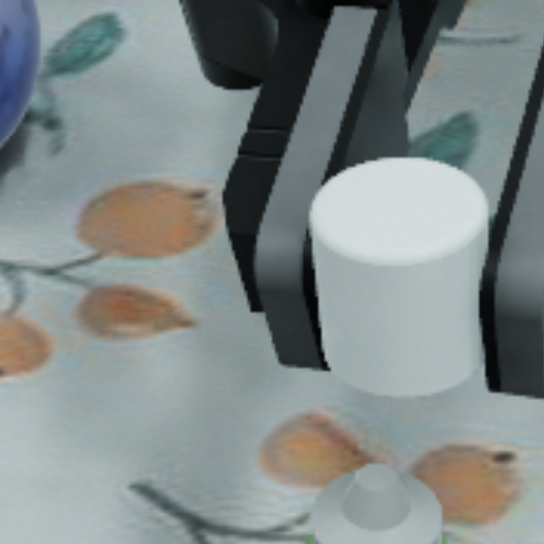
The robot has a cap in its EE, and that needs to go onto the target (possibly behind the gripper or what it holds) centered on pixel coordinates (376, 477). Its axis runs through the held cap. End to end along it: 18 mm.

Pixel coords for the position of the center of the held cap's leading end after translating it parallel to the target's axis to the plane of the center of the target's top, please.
(404, 450)
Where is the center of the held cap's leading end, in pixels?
(406, 345)
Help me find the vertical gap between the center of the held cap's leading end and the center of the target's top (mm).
16.0
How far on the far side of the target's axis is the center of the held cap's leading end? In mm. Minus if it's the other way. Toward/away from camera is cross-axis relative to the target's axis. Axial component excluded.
4.3
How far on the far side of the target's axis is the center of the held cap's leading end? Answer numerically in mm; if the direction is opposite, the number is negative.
4.3
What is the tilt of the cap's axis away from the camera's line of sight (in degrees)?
51
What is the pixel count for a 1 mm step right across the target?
8.9
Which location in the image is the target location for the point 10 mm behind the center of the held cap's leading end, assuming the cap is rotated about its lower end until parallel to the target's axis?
(408, 272)
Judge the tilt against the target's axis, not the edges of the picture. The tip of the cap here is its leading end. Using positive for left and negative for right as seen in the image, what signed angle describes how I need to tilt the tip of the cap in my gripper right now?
4°
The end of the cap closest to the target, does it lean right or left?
It leans right.
